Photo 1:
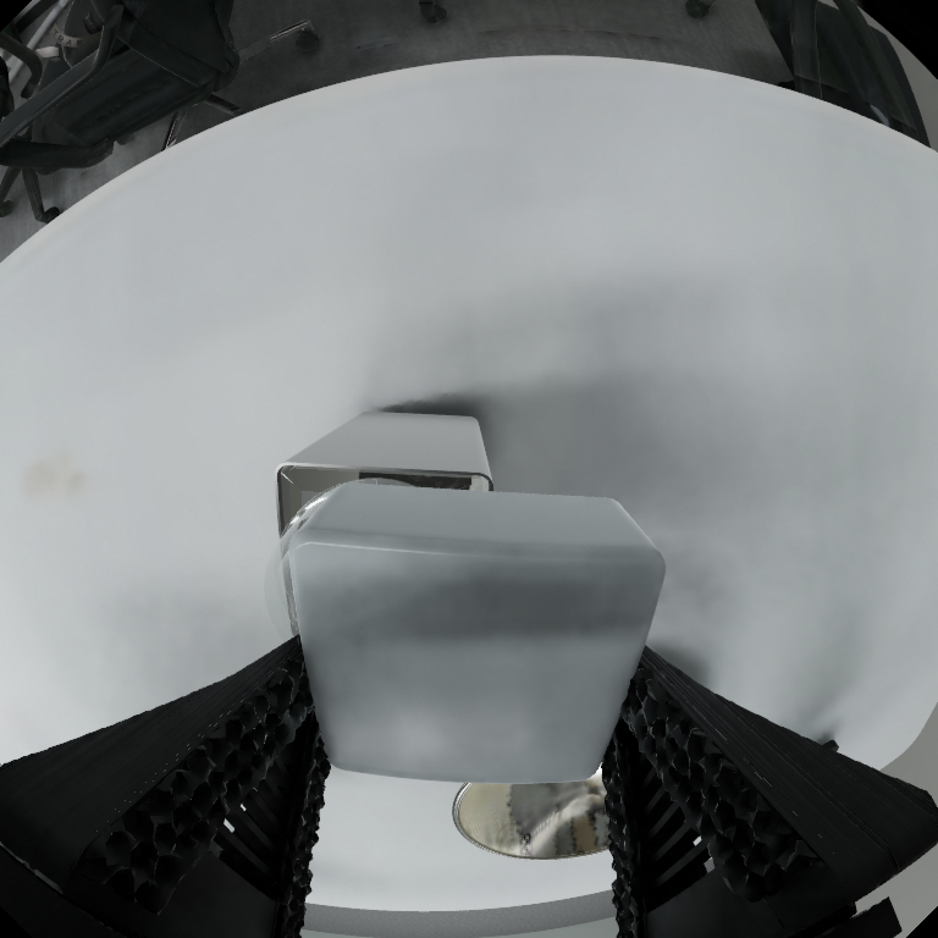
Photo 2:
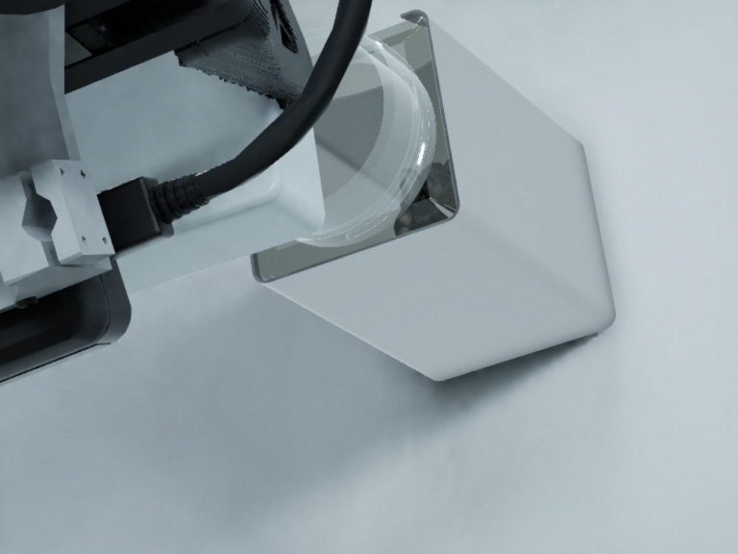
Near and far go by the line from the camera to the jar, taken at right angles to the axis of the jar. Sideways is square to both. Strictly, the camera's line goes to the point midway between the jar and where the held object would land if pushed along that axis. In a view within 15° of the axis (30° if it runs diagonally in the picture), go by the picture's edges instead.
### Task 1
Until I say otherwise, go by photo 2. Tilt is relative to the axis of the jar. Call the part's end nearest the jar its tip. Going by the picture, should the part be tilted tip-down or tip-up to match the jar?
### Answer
tip-up
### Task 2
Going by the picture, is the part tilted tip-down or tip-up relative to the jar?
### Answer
tip-down
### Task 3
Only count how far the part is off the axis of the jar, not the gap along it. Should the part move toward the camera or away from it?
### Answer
toward
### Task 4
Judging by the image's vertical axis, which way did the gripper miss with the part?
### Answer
Down
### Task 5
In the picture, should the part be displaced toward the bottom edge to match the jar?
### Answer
No
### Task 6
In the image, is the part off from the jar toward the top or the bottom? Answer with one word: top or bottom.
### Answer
bottom
